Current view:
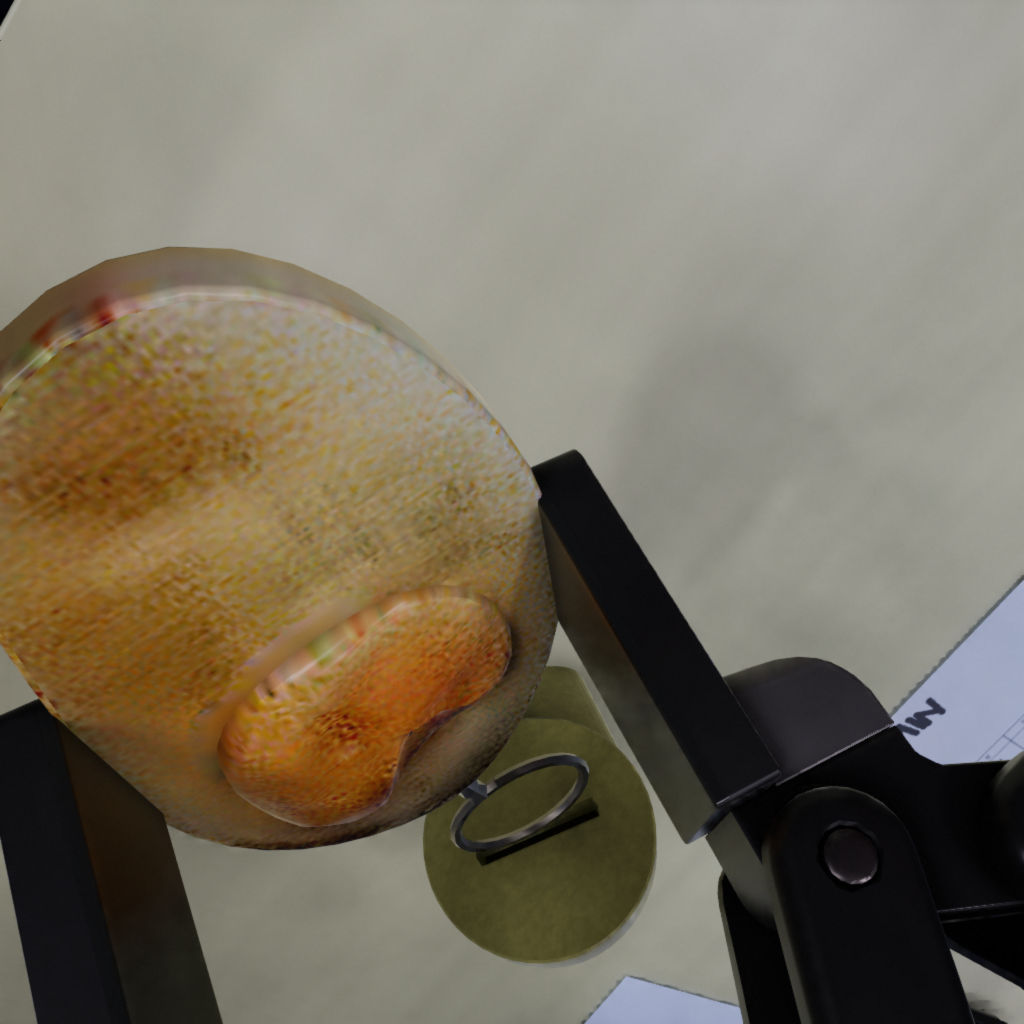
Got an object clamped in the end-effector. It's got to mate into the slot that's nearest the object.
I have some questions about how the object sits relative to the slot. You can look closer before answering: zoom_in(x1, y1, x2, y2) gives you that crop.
zoom_in(300, 534, 790, 1024)
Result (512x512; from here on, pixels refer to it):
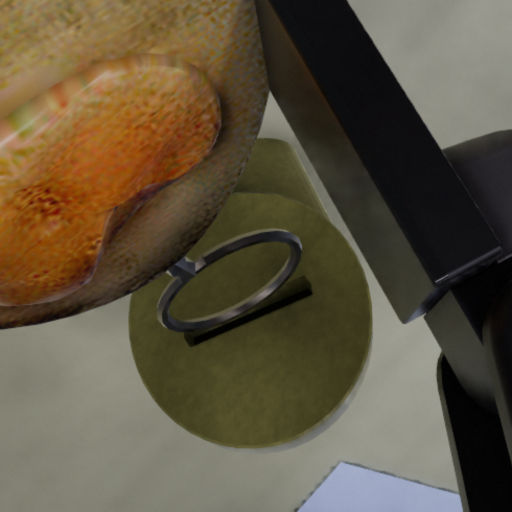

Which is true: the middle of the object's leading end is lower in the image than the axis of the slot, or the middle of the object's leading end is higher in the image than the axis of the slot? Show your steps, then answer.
Leading end at (246, 308), slot at (247, 310)
Gap along the axis ≈ 32.9 mm
Pushed straight in, it lands at (265, 340)
Its miss has a component of 29.9 px down in the image
Scale that way ≈ 5.16 px/mm
Offset = 29.9 / 5.16 = 5.8 mm
=> Lower

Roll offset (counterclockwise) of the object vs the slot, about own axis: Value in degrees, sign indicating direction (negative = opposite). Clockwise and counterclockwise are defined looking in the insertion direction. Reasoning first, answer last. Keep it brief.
Across its leading end, its midline runs from (216, 325) to (275, 291)
Matched to the slot, that would run from (215, 321) to (277, 294)
So it's rolled about 6° counterclockwise
=> 6

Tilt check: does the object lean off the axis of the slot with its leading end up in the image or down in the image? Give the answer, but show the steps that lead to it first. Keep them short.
Leading end at (246, 308)
50 mm back along its center line: (174, 181)
If it were straight, that would be at (197, 229)
The difference has a component of 49.8 px up in the image
At about 7.7 px/mm, that's 49.8 / 7.7 = 6.5 mm
Its tail end leans asin(6.5 / 50) = 7° that way, so its leading end points down in the image
=> Down

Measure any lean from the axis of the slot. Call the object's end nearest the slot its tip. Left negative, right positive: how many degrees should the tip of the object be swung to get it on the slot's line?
-4°

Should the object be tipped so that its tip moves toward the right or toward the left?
Its tip should move toward the left.
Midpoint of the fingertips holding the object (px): (14, 65)
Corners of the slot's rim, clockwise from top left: (180, 328), (306, 274), (315, 293), (187, 348)
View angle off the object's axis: 21 deg
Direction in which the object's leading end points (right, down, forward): [0.21, 0.60, 0.77]
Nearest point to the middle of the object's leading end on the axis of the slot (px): (225, 274)
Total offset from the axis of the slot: 6.8 mm
